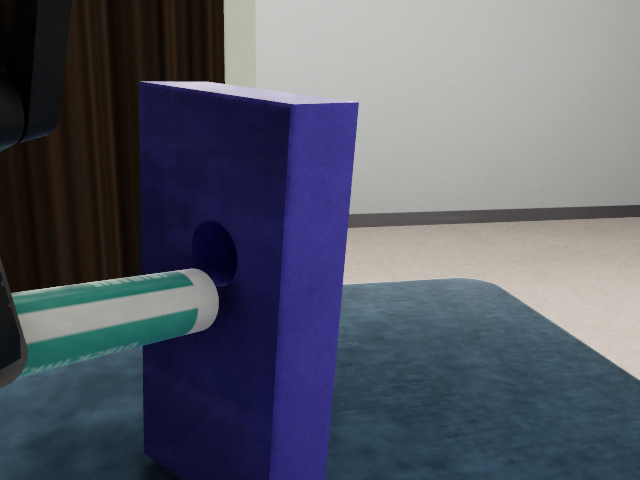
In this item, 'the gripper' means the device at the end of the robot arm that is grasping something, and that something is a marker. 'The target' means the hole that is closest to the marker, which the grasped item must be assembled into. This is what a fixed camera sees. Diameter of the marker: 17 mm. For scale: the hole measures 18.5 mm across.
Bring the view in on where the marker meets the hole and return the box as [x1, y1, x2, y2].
[0, 120, 360, 480]
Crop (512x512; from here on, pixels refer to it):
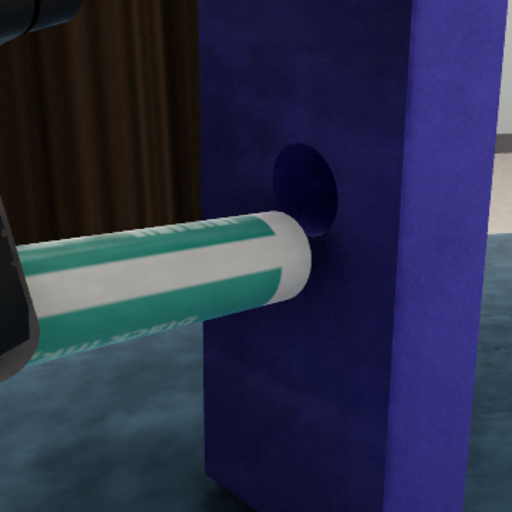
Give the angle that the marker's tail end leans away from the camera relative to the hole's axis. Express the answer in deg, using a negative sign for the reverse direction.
-8
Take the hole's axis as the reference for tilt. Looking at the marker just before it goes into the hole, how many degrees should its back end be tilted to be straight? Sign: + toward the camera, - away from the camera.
-8°
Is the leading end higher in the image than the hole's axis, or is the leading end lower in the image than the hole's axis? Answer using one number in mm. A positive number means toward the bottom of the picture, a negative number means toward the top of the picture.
10.6
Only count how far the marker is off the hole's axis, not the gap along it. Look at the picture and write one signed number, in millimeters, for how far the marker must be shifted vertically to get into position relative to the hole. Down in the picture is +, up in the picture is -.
-10.6 mm
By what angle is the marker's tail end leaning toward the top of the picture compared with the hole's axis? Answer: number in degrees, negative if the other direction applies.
6
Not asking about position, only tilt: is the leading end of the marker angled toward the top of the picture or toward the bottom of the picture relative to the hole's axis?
Down
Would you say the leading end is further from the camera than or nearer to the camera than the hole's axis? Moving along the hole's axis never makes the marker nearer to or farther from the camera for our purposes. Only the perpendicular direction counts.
Further
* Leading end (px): (279, 255)
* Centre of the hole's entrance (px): (304, 190)
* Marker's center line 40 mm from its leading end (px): (92, 291)
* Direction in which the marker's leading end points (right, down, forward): [0.54, -0.06, 0.84]
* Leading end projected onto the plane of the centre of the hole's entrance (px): (305, 246)
